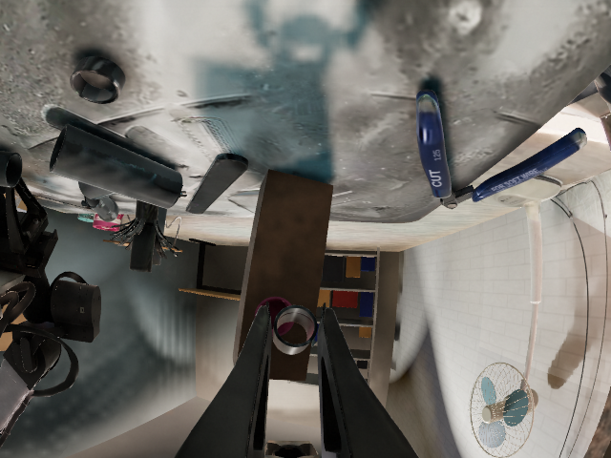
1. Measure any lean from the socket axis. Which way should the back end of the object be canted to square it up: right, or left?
It should be canted right.
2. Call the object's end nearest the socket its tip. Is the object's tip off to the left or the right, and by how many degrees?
The right, 8°
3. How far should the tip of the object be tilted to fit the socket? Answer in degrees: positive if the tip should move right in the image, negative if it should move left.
-8°
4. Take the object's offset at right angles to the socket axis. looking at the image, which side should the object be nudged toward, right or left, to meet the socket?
left
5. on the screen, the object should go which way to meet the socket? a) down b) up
b
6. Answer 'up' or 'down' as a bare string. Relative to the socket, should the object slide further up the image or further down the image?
up
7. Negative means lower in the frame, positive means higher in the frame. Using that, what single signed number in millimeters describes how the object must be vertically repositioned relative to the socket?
+6.2 mm
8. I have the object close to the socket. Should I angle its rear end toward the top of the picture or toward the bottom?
Bottom
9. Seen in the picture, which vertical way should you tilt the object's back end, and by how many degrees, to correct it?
Down, 26°
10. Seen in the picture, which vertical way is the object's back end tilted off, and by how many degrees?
Up, 26°
